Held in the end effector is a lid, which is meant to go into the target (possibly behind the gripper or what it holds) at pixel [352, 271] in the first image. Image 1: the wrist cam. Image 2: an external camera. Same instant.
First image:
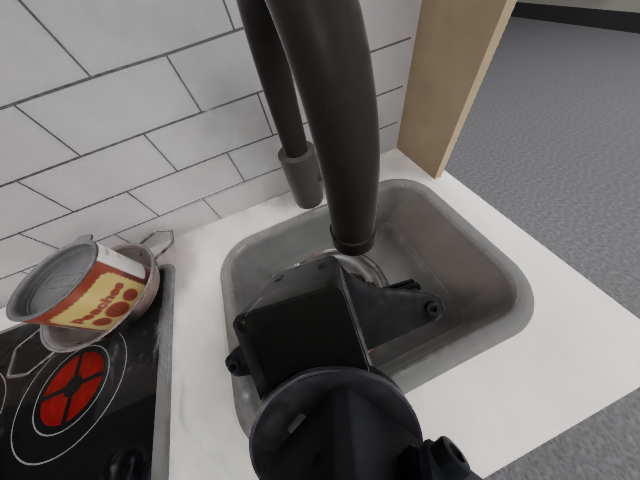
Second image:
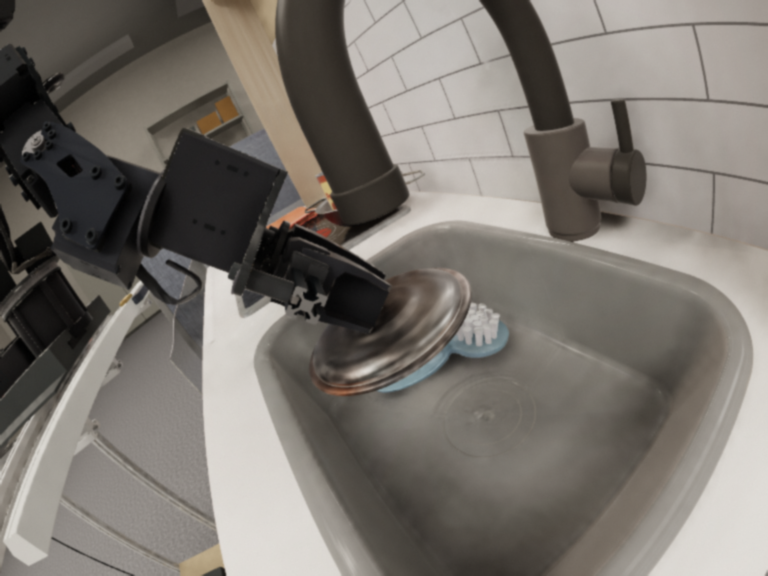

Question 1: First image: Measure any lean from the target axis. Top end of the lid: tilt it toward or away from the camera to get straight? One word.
away
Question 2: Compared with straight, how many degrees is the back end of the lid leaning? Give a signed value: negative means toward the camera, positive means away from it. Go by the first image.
-5°
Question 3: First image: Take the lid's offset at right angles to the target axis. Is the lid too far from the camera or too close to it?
Too close to the camera, by 24.8 mm.
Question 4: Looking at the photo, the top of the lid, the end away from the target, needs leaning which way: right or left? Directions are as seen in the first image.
right
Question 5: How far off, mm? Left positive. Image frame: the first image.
19.4 mm
